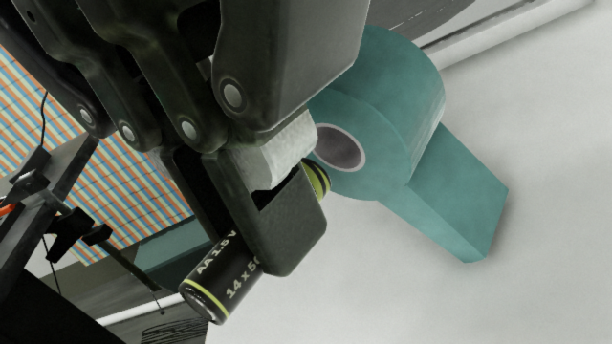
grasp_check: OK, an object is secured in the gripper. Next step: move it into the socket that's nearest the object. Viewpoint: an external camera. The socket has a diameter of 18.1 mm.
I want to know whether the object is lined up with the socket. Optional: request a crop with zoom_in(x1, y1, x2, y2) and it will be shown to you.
zoom_in(70, 14, 400, 344)
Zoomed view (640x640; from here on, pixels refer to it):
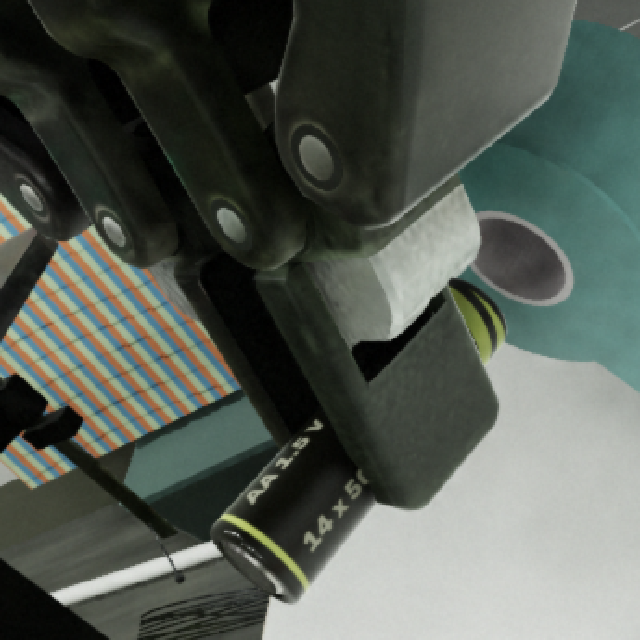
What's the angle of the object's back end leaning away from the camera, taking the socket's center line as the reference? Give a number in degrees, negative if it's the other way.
-1
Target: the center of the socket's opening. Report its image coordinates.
(514, 260)
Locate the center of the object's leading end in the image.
(474, 305)
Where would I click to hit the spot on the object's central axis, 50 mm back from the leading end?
(254, 566)
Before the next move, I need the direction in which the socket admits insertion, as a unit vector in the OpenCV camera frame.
[0.48, -0.71, 0.52]
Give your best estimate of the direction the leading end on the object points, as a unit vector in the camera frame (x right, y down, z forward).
[0.55, -0.64, 0.53]
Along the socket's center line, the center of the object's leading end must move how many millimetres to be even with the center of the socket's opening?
12.3 mm
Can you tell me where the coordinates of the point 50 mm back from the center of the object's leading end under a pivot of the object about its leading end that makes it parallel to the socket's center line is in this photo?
(283, 590)
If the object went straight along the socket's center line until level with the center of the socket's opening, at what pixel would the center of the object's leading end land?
(510, 251)
